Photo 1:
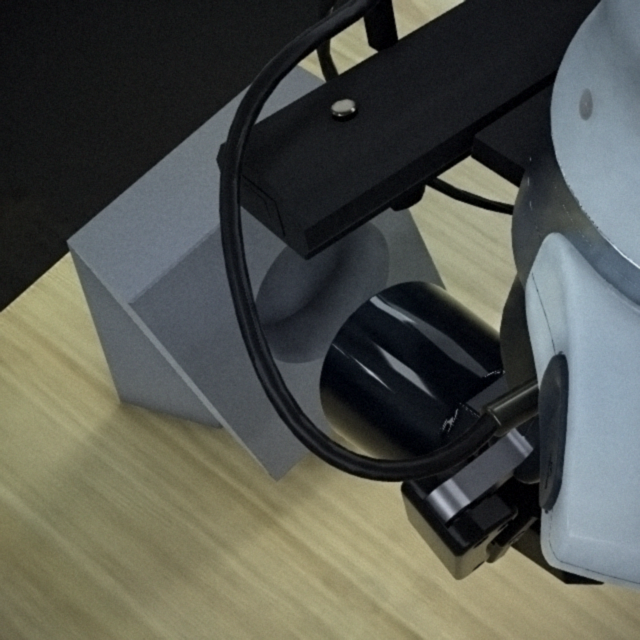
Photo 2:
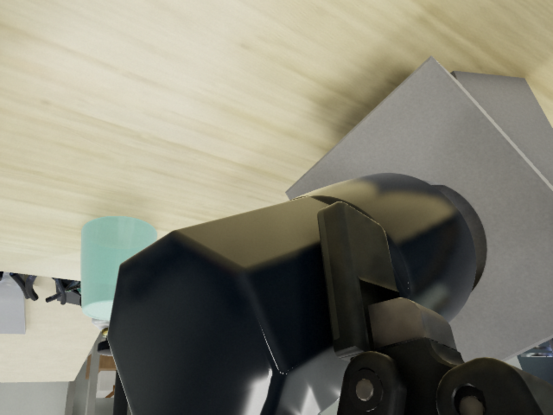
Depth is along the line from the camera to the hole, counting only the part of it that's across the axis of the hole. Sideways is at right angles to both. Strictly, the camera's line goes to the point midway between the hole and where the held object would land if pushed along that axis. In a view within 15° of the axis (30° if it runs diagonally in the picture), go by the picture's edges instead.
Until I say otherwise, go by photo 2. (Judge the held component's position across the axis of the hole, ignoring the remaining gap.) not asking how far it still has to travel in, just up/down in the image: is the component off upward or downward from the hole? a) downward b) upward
a
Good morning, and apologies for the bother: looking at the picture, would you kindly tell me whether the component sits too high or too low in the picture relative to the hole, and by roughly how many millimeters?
Too low, by 3.4 mm
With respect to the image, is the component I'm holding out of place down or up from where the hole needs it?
down
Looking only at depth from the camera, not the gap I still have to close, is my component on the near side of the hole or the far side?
It's on the near side.
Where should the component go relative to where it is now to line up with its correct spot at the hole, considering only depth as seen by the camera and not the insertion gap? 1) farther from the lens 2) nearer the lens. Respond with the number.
1
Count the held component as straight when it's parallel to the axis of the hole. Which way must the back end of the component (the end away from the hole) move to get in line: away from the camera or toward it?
Away from the camera
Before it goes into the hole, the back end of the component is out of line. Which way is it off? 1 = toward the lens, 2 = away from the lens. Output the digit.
1
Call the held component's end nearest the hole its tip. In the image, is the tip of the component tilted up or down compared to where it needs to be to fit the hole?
up
